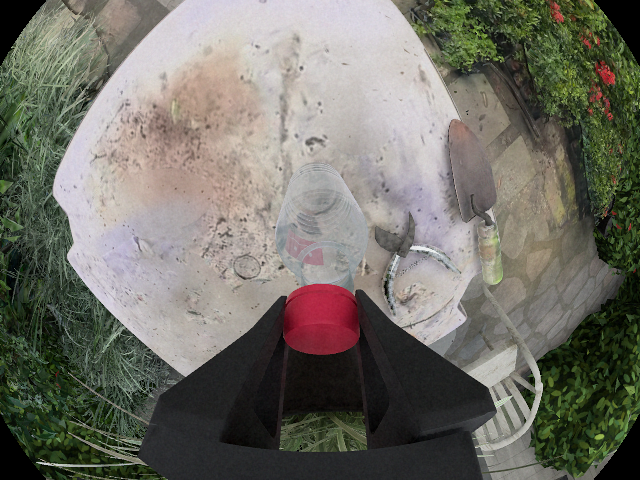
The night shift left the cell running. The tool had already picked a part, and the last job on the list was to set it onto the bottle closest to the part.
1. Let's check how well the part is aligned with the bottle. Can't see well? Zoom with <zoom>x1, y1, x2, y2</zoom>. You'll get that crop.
<zoom>270, 240, 380, 350</zoom>
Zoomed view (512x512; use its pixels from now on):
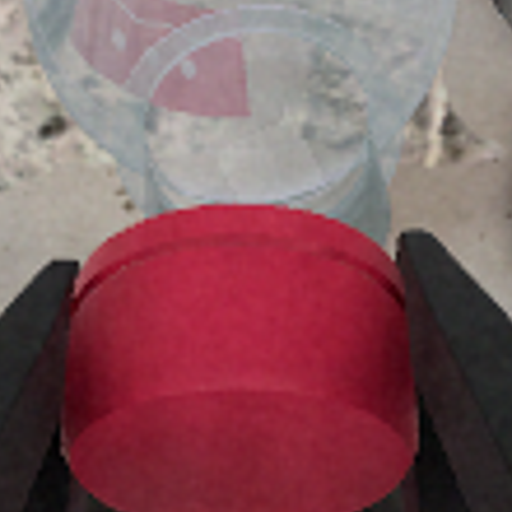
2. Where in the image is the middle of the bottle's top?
(268, 226)
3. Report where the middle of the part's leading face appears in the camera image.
(239, 305)
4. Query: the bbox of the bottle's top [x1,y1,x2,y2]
[145, 123, 390, 318]
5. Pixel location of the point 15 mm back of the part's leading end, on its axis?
(239, 443)
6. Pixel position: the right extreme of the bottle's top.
(392, 214)
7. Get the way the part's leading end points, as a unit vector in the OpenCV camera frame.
[0.01, -0.66, 0.75]
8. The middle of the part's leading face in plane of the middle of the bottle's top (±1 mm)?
no
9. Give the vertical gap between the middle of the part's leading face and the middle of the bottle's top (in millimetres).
8.9 mm
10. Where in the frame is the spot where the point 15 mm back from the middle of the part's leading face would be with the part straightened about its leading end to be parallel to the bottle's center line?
(247, 417)
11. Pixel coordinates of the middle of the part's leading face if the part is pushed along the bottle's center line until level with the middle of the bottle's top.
(235, 248)
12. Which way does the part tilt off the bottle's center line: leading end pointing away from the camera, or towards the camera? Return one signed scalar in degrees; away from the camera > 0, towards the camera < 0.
-15.0
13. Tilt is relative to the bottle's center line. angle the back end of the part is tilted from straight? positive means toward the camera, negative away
-15.0°
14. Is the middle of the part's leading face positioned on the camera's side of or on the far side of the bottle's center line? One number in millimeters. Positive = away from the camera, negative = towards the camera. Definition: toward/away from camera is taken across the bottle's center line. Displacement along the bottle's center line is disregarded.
2.4
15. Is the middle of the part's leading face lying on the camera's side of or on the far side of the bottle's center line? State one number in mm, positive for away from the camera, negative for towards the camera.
2.4
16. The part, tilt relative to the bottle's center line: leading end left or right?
right
